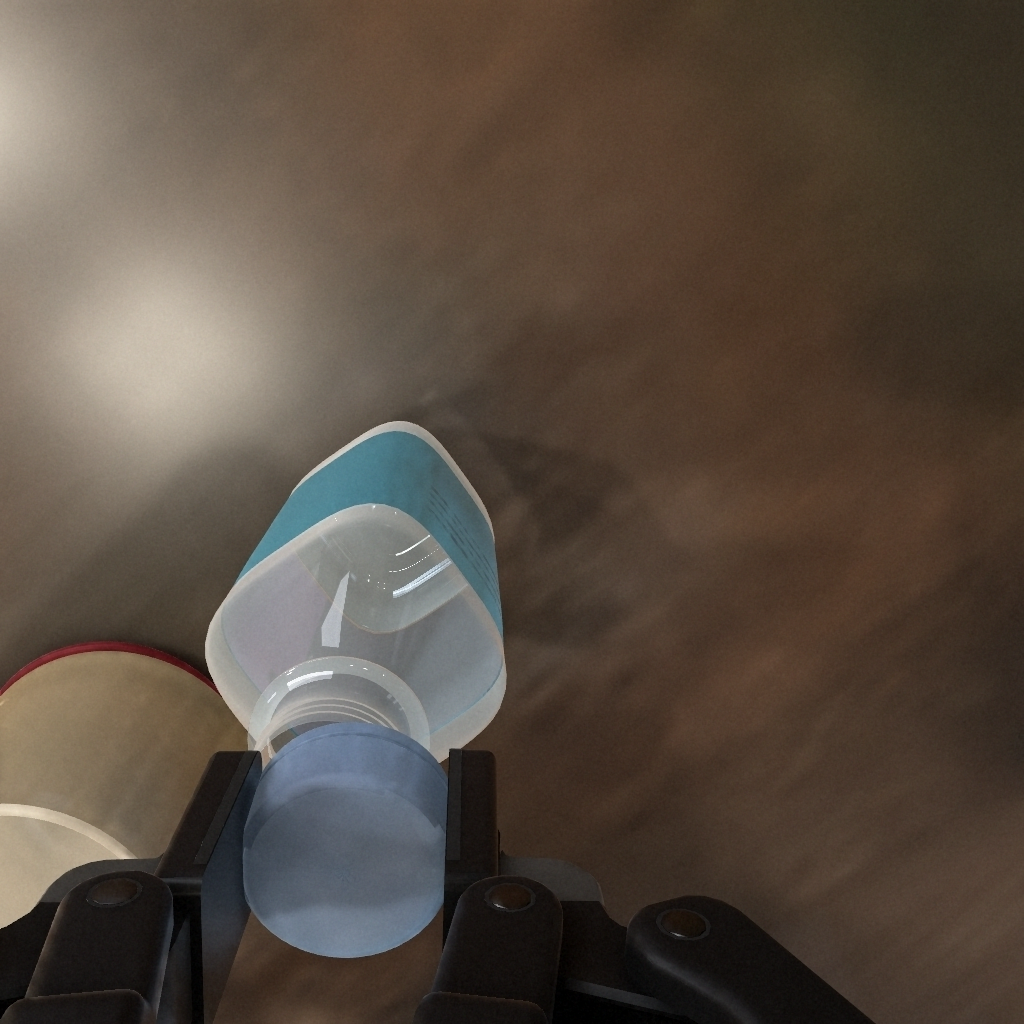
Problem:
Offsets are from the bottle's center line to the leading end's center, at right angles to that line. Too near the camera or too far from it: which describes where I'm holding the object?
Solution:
Too near the camera.
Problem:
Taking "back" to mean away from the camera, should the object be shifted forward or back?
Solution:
back
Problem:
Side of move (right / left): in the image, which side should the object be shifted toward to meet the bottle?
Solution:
Left
